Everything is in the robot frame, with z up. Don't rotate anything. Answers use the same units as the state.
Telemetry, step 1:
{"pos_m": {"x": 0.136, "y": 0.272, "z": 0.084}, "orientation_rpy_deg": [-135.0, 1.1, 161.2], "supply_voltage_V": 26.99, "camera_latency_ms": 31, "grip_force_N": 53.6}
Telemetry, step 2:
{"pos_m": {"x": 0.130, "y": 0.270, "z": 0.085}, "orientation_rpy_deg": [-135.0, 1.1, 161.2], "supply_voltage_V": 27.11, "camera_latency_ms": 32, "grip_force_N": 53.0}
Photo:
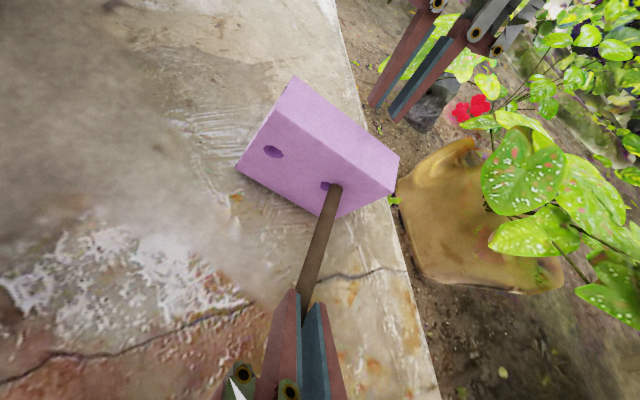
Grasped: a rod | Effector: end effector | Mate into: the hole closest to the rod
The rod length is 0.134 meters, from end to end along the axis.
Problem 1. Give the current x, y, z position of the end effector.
{"x": 0.130, "y": 0.270, "z": 0.085}
